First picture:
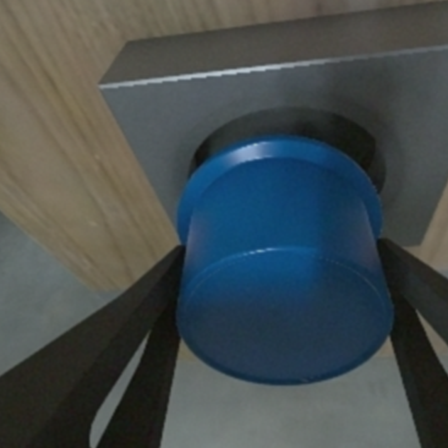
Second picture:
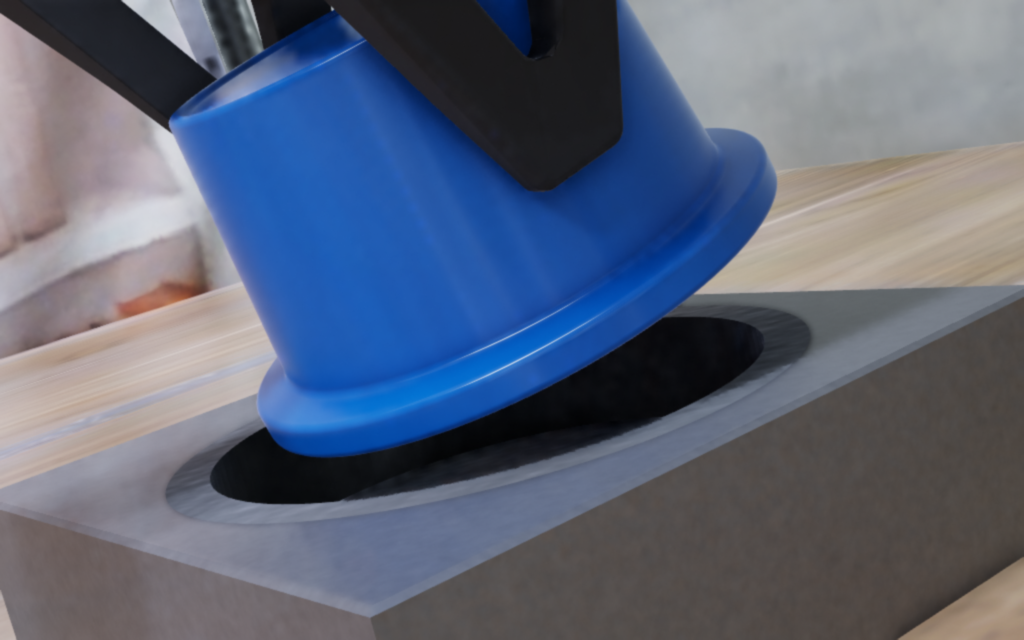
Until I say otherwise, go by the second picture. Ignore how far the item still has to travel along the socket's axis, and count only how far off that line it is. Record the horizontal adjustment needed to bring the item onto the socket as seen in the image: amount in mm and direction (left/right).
8.3 mm left
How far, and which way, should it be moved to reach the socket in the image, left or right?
8.3 mm left
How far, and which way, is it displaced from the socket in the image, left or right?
8.3 mm right
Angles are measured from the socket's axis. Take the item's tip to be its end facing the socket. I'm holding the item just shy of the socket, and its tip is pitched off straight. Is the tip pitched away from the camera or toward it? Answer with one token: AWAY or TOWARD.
AWAY
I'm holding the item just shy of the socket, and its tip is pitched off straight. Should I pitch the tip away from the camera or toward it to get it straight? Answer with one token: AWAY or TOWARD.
TOWARD
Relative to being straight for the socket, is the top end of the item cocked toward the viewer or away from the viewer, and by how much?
Toward the viewer, 8°
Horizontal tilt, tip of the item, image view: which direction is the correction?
Left
